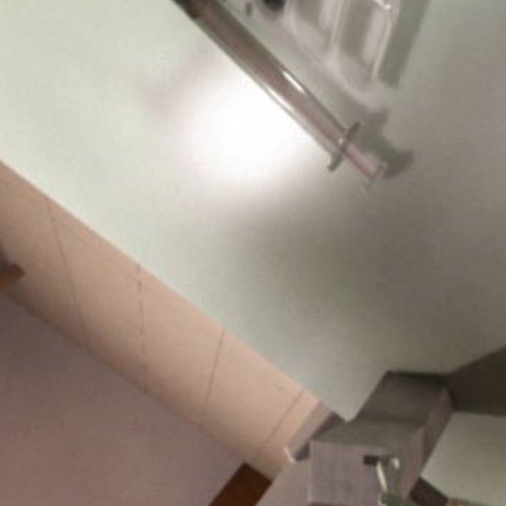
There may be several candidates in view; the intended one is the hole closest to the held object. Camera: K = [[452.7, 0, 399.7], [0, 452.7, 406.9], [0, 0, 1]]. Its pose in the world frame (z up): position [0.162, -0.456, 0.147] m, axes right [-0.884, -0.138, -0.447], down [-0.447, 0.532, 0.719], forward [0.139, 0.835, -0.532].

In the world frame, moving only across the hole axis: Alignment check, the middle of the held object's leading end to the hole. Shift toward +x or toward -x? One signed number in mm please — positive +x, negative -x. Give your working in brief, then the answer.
Move to the right ≈ -6.3 mm, along [-0.91, -0.30, -0.30]
Move toward the bottom of the picture ≈ 2.2 mm, along [-0.42, 0.64, 0.64]
x: -6.3 × -0.91 + 2.2 × -0.42 = 4.8 mm
=> 4.8
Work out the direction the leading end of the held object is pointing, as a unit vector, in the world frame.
[0.25, 0.73, -0.63]
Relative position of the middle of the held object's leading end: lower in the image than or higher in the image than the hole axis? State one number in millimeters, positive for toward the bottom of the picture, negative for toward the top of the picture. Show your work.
Leading end at [389, 457], hole at [375, 460]
Gap along the axis ≈ 1.9 mm
Pushed straight in, it lands at [391, 456]
Its miss has a component of 5.5 px toward the top of the picture
Scale that way ≈ 2.52 px/mm
Offset = 5.5 / 2.52 = 2.2 mm
=> -2.2
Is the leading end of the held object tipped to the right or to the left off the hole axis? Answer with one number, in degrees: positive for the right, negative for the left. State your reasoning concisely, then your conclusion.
Leading end at [389, 457]
30 mm back along its center line: [391, 484]
If it were straight, that would be at [366, 480]
The difference has a component of 23.6 px to the right
At about 3.07 px/mm, that's 23.6 / 3.07 = 7.7 mm
Its rear end leans asin(7.7 / 30) = 15° that way, so its leading end points to the left
=> -15
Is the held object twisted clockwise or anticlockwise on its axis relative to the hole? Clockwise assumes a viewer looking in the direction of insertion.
clockwise
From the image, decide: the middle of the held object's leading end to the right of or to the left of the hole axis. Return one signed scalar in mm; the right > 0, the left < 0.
6.3
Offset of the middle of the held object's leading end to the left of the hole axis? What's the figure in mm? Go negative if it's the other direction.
-6.3
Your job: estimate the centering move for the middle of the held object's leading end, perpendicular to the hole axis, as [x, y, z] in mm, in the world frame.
[4.8, 3.3, 3.3]
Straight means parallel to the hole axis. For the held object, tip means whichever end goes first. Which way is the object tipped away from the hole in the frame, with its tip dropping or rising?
rising
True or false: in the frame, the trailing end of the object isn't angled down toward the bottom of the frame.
False
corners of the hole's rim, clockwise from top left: [363, 454], [387, 456], [387, 467], [363, 464]
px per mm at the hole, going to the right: 2.5
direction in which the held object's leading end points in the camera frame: [-0.04, -0.18, 0.98]
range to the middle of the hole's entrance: 17.7 cm
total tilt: 15°
